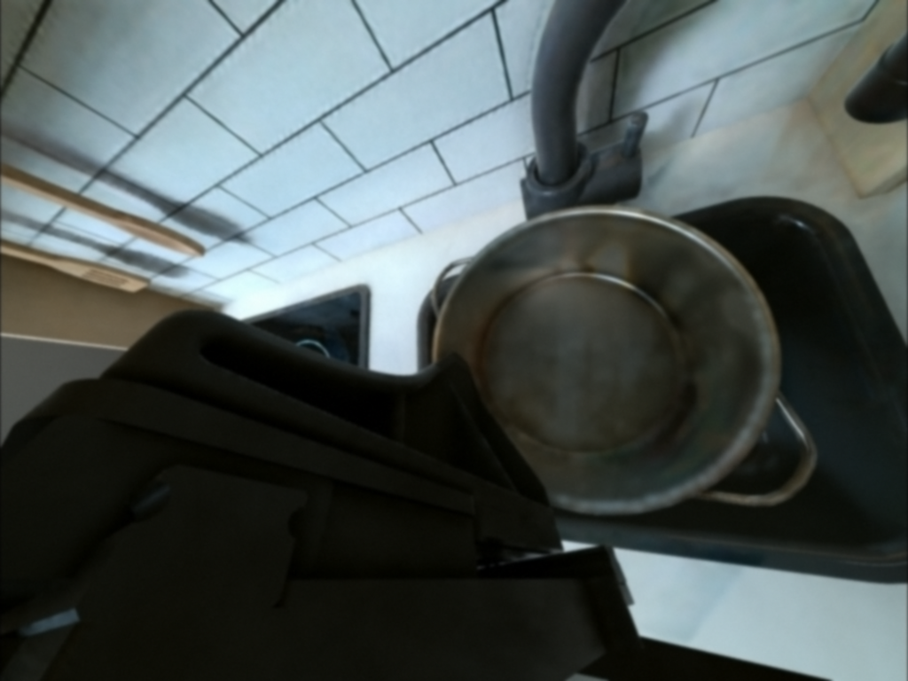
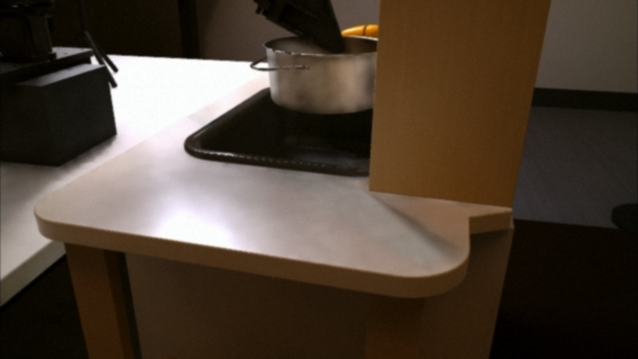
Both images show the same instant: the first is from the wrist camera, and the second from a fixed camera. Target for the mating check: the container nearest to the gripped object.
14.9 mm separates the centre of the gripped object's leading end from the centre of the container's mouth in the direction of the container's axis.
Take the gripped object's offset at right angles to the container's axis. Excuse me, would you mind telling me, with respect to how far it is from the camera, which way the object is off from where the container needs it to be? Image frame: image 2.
Too far from the camera
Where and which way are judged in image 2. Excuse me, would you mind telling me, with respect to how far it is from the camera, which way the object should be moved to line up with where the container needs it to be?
Nearer the camera
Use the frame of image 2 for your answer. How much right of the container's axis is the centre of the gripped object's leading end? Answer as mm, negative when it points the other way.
10
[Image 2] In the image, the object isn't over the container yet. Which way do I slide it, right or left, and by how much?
Left, 10 mm
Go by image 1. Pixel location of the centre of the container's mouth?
(590, 374)
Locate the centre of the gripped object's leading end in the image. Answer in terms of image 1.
(568, 360)
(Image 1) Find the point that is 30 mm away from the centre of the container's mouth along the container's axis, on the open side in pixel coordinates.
(593, 369)
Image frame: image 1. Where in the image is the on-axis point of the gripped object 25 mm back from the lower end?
(567, 354)
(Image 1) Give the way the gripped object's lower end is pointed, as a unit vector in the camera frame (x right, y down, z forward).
[0.41, 0.19, 0.89]
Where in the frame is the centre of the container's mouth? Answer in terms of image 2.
(316, 116)
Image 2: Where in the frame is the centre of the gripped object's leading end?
(327, 99)
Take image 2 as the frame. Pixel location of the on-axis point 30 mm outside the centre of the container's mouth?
(317, 85)
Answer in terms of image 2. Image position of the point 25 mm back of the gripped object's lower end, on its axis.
(327, 73)
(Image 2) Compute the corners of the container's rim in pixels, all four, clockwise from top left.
(181, 146), (275, 84), (412, 95), (384, 169)
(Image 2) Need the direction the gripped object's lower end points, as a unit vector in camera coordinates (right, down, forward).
[0.00, 0.92, 0.40]
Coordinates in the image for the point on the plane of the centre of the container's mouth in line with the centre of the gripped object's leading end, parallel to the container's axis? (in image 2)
(327, 114)
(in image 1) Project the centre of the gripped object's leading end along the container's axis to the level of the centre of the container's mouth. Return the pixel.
(569, 363)
